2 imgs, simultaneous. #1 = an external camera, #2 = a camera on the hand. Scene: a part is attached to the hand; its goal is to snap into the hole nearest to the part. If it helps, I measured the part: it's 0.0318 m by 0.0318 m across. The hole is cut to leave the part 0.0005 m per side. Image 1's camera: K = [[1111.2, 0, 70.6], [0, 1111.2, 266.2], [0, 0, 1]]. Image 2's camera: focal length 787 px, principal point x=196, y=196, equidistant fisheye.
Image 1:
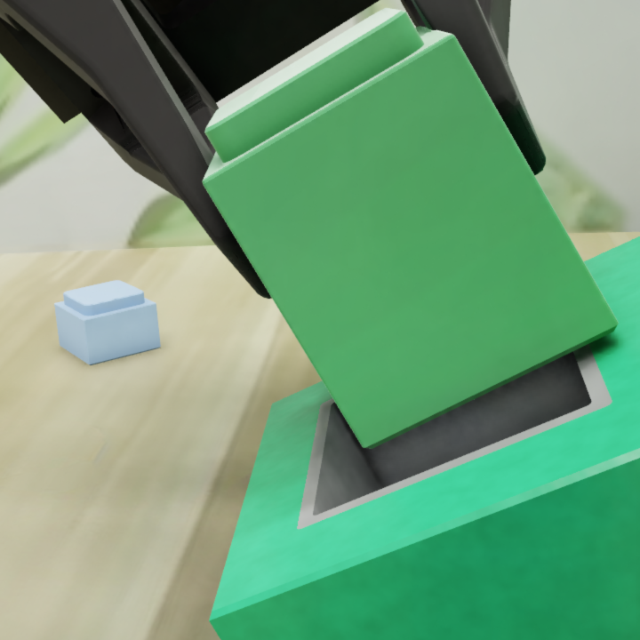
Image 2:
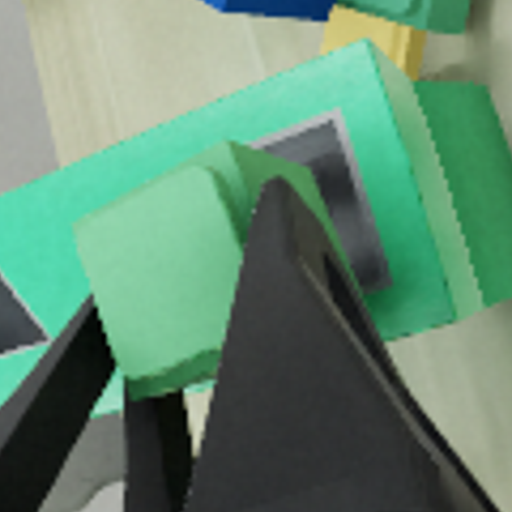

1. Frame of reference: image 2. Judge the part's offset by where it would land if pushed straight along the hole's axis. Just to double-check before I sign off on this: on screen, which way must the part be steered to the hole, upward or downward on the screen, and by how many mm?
Upward, 10 mm

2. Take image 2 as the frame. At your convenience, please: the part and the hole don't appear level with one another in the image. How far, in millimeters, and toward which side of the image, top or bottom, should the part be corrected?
Toward the top, 10 mm

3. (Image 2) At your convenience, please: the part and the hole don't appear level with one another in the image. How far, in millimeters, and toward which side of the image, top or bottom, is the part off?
Toward the bottom, 10 mm

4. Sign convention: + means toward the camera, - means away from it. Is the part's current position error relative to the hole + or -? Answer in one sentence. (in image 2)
The error is -.

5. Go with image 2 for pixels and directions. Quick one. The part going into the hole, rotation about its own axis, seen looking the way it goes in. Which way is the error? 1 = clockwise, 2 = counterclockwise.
2

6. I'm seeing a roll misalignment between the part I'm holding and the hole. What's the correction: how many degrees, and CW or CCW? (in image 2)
6.5° CW

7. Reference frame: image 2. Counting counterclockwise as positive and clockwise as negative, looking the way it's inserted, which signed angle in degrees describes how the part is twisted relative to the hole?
6.5°
